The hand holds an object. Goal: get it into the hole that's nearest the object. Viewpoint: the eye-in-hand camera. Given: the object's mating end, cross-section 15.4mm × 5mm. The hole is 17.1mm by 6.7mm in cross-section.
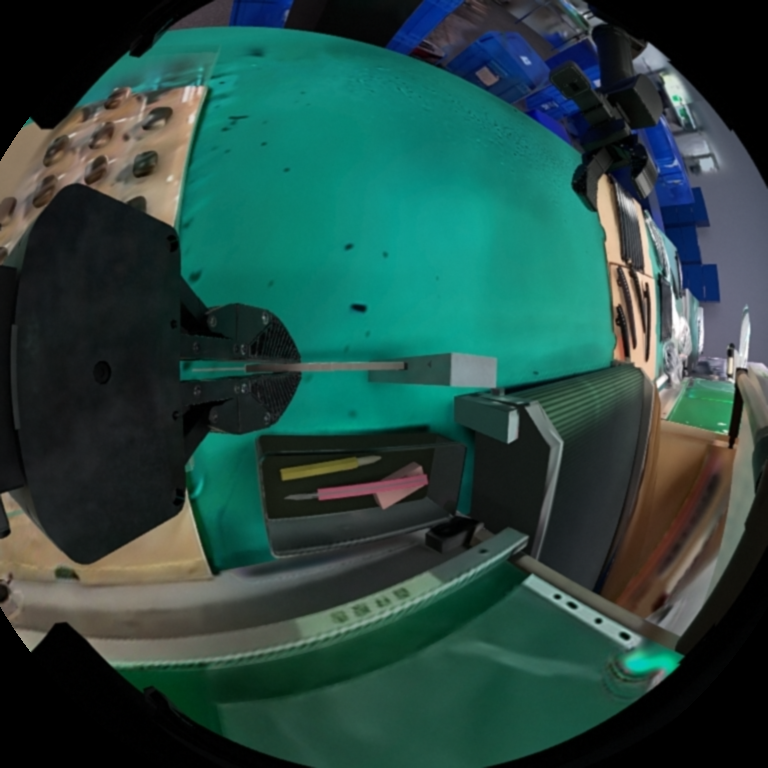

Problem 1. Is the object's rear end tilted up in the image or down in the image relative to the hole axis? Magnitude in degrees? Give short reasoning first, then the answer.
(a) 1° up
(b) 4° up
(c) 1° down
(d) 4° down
Leading end at [399, 365]
50 mm back along its center line: [335, 366]
If it were straight, that would be at [335, 361]
The difference has a component of 4.9 px down in the image
At about 1.48 px/mm, that's 4.9 / 1.48 = 3.3 mm
Its rear end leans asin(3.3 / 50) = 4° that way, so its leading end points up in the image
So: d
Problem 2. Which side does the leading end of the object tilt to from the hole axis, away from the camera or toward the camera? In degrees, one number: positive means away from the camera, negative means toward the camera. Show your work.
If it were straight, the object would be seen about 60° from end-on
It's seen about 61° from end-on
Its rear end leans 61 - 60 = 1° away from the camera, so its leading end points toward the camera
So: -1
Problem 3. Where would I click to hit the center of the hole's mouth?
[401, 365]
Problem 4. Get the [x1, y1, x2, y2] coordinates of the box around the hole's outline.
[396, 360, 407, 370]
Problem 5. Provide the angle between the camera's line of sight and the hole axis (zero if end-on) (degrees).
60
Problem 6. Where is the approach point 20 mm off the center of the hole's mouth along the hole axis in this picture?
[378, 364]
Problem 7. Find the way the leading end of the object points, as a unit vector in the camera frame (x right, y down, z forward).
[0.90, -0.03, 0.44]
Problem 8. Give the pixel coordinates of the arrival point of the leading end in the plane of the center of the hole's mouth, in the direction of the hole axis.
[403, 365]
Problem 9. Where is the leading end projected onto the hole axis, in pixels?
[398, 365]
